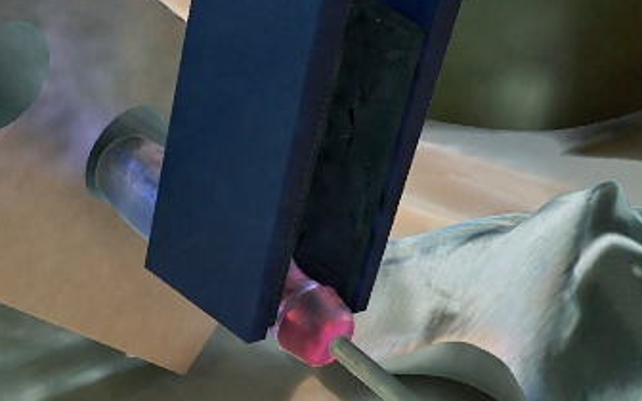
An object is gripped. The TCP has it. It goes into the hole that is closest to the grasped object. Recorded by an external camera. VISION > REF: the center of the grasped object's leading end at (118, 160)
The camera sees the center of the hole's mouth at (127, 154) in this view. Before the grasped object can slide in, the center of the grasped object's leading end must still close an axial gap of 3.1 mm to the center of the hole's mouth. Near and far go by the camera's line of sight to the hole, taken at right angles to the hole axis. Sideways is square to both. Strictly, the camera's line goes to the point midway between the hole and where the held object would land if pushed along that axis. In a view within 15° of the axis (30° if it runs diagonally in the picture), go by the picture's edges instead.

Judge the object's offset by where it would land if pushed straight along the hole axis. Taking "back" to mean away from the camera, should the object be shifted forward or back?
back
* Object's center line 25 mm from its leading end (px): (208, 235)
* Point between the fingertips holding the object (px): (257, 284)
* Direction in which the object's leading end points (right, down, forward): [-0.69, -0.51, 0.51]
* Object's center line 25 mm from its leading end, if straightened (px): (216, 226)
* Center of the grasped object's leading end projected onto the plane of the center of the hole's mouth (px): (106, 152)
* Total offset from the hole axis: 5.8 mm
